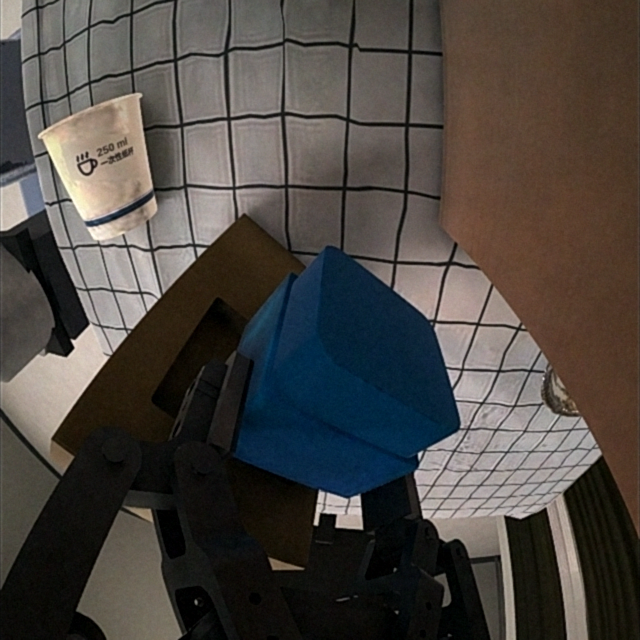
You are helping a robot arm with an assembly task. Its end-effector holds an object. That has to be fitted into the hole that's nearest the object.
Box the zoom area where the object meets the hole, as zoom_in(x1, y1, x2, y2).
zoom_in(30, 210, 420, 600)
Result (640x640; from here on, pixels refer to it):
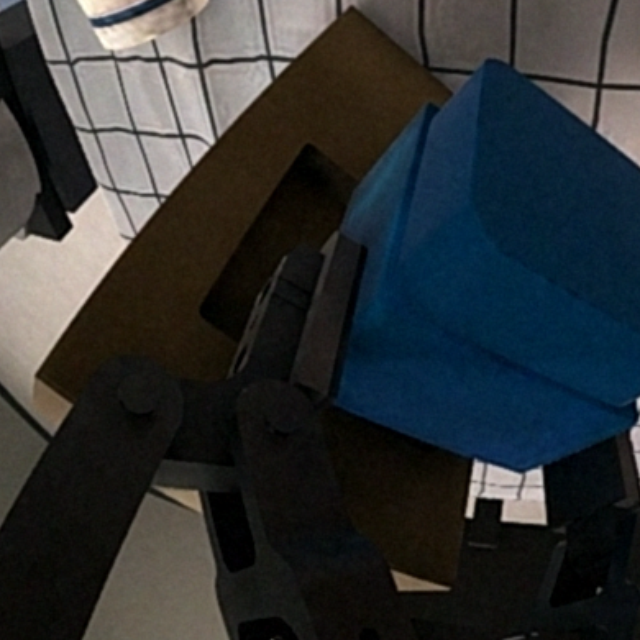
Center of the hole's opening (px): [363, 289]
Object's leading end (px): [433, 328]
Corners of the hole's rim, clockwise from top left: [307, 140], [473, 269], [437, 457], [195, 313]
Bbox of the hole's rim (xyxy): [195, 140, 473, 457]
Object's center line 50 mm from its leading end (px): [572, 218]
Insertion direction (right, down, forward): [-0.68, 0.54, 0.50]
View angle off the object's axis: 45°
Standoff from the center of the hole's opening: 10 mm
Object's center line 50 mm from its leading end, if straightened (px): [587, 233]
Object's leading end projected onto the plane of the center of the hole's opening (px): [408, 342]
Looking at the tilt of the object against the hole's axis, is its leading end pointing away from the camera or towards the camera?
Away
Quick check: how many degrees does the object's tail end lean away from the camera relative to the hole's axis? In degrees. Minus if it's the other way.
-2
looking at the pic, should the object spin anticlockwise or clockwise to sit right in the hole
clockwise
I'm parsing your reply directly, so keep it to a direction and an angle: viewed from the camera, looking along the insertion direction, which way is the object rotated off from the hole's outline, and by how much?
counterclockwise 4°
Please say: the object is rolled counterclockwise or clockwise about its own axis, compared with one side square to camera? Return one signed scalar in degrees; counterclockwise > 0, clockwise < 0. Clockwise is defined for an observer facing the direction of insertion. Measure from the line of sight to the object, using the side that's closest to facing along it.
35
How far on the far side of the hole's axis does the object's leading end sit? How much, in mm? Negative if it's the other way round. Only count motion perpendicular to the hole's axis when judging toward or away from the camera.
3
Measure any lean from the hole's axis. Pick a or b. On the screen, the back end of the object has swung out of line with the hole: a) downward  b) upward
b
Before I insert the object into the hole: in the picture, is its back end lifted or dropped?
Lifted
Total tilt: 5°
